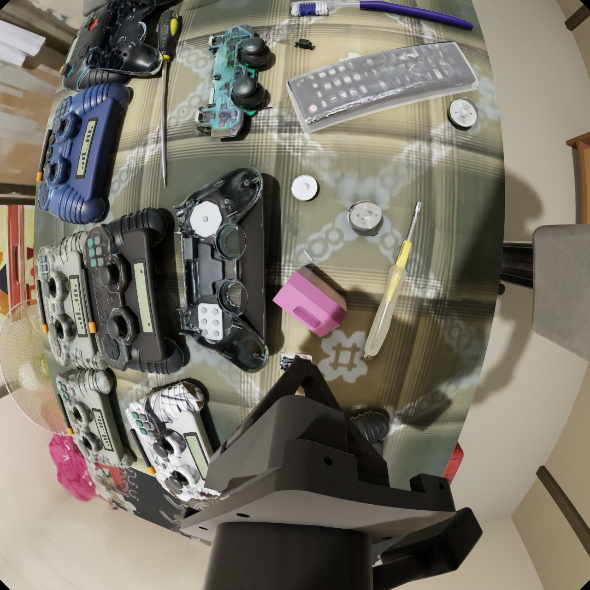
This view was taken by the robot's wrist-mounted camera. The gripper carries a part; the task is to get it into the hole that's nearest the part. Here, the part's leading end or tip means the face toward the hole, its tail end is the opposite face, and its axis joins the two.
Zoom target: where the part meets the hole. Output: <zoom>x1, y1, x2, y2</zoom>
<zoom>260, 290, 370, 400</zoom>
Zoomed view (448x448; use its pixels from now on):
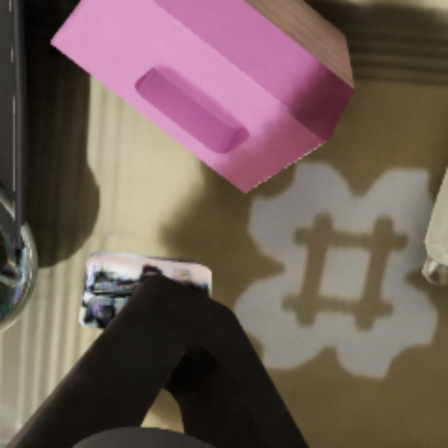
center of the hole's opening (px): [192, 110]
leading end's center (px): [146, 275]
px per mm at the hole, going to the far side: 3.3
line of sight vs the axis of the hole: 57°
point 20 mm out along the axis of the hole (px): [135, 199]
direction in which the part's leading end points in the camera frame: [0.03, -0.67, 0.74]
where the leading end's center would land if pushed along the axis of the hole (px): [233, 129]

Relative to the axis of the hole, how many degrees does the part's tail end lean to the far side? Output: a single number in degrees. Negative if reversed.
-15

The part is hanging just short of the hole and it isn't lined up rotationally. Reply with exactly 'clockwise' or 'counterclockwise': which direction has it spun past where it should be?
counterclockwise

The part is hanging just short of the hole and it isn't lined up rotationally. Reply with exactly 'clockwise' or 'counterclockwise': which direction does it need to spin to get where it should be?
clockwise

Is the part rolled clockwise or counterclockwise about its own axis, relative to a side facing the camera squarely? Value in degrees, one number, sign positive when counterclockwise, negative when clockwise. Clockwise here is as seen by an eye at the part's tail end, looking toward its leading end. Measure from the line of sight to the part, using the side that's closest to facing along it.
-7

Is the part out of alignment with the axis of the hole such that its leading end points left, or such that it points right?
left
